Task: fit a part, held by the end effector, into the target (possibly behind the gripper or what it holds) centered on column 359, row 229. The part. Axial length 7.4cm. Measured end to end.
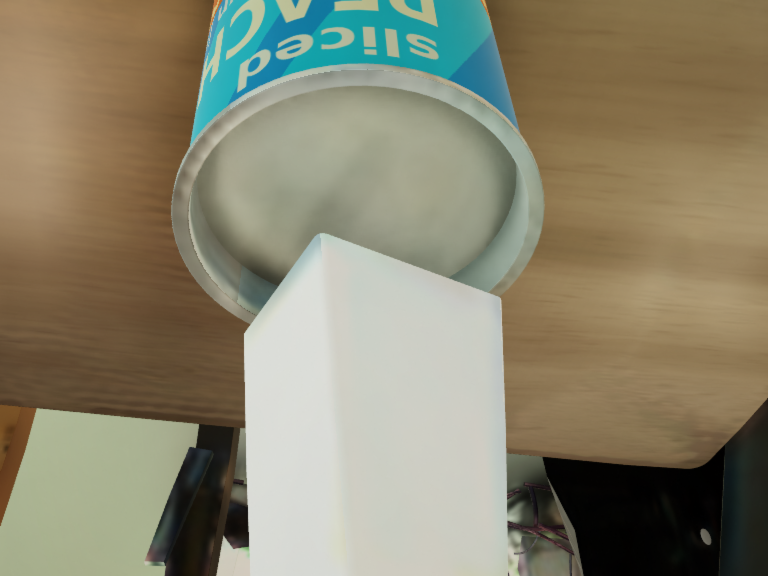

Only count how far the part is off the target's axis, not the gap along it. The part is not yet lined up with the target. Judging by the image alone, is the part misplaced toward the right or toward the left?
Toward the right
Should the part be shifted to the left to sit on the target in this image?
Yes
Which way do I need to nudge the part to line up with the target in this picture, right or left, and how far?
Left, 1 mm
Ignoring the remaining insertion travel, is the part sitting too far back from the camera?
Yes.
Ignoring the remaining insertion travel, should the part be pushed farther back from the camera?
No.
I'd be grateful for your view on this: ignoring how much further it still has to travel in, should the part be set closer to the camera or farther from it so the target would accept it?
closer
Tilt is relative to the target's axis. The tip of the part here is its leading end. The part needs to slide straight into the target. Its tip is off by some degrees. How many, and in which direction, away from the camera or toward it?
5 degrees, toward the camera.
